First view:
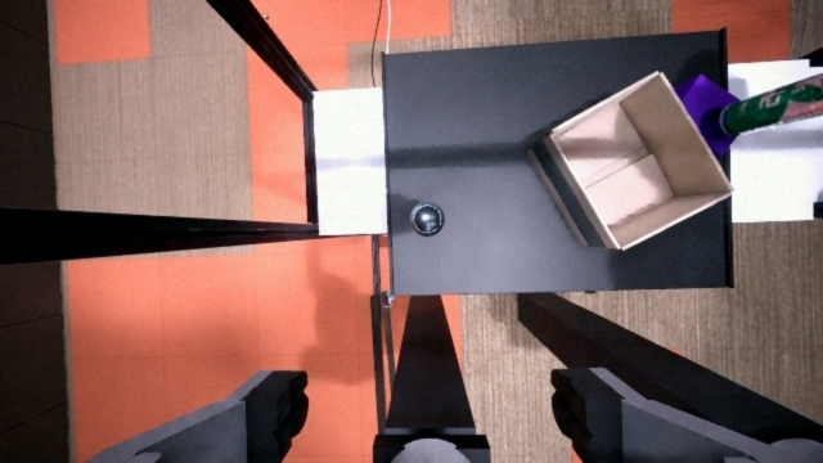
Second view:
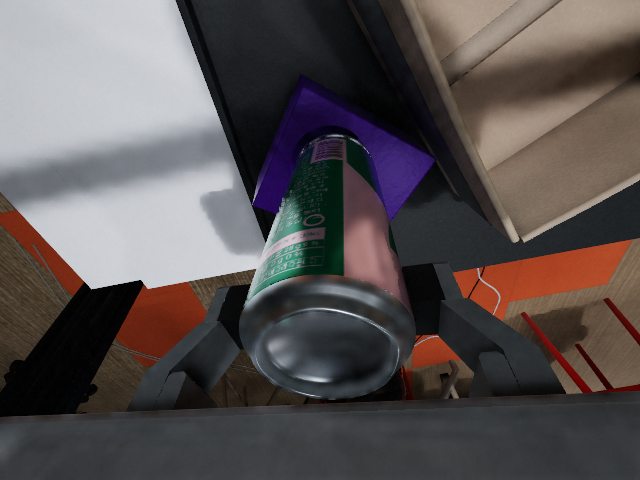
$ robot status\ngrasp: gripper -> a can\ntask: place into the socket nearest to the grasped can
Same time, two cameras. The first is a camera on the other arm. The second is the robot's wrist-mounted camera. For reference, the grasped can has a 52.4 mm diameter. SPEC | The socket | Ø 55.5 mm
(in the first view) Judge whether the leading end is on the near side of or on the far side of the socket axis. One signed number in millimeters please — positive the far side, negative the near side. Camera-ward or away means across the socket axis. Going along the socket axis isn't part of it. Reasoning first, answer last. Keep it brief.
The first view: leading end at (733, 120), socket at (717, 124)
The second view: leading end at (334, 173), socket at (329, 165)
Let g be the gap along the axis, d the offset away from the first view's camera, and s the offset downward in the first view
s ≈ 2.7 mm
In the first view it looks 16.2 mm out along the axis: 0.76 g + 0.65 d = 16.2
In the second view it looks 1.9 mm across the axis (right is positive): -0.98 d - 0.21 s = 1.9
Solving: g = 23.5 mm, d = -2.5 mm
Answer: -2.5
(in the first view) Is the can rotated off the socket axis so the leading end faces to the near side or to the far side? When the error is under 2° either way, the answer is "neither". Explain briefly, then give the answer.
If it were straight, the can would be seen about 51° from end-on
It's seen about 57° from end-on
Its rear end leans 57 - 51 = 6° to the far side, so its leading end points to the near side
Answer: Near side
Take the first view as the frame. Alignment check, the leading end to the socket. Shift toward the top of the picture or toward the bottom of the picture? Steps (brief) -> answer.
Leading end at (733, 120), socket at (717, 124)
Gap along the axis ≈ 23.6 mm
Pushed straight in, it lands at (716, 126)
Its miss has a component of 1.6 px toward the bottom of the picture
Scale that way ≈ 0.6 px/mm
Offset = 1.6 / 0.6 = 2.7 mm
Answer: Up
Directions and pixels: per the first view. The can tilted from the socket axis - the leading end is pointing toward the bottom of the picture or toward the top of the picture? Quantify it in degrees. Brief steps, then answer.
Leading end at (733, 120)
50 mm back along its center line: (782, 106)
If it were straight, that would be at (777, 104)
The difference has a component of 2.9 px toward the bottom of the picture
At about 0.72 px/mm, that's 2.9 / 0.72 = 4.0 mm
Its rear end leans asin(4.0 / 50) = 5° that way, so its leading end points toward the top of the picture
Answer: 5° up
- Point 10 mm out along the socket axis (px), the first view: (724, 121)
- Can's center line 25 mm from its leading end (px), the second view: (333, 190)
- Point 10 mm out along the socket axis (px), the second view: (330, 170)
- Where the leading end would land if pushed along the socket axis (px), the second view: (330, 160)
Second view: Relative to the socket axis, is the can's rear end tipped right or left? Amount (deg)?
7° left
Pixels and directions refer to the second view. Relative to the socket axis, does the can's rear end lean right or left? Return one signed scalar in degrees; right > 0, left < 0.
-7
